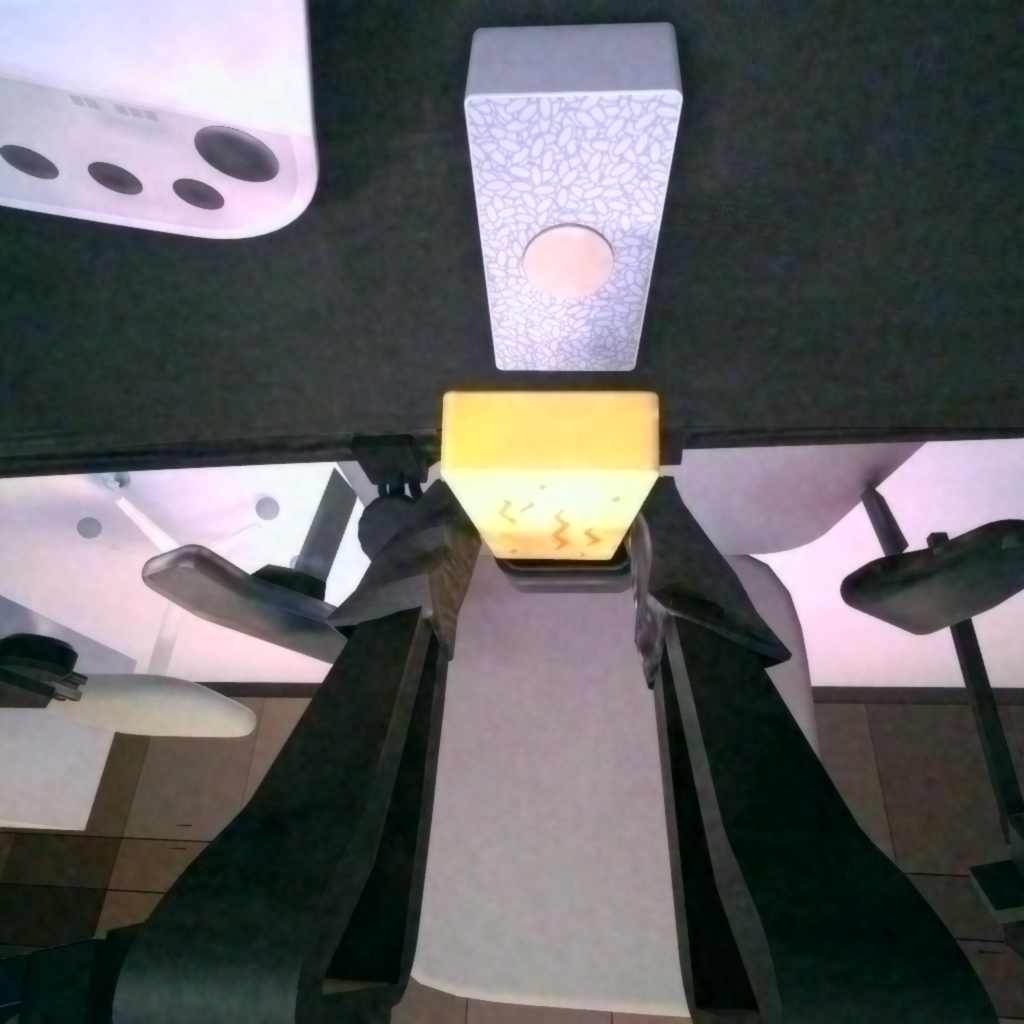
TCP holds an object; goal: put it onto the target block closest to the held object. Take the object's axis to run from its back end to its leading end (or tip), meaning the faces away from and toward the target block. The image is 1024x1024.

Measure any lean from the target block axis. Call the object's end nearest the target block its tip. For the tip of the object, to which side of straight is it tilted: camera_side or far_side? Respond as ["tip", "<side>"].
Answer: ["tip", "camera_side"]

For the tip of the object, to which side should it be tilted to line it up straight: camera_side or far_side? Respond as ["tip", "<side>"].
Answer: ["tip", "far_side"]

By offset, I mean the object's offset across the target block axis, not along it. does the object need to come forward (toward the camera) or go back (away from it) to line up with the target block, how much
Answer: back, 3.3 mm

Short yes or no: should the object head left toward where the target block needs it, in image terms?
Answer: No

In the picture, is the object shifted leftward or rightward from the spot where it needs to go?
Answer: It's shifted leftward.

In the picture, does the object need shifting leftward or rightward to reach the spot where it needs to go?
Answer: It needs shifting rightward.
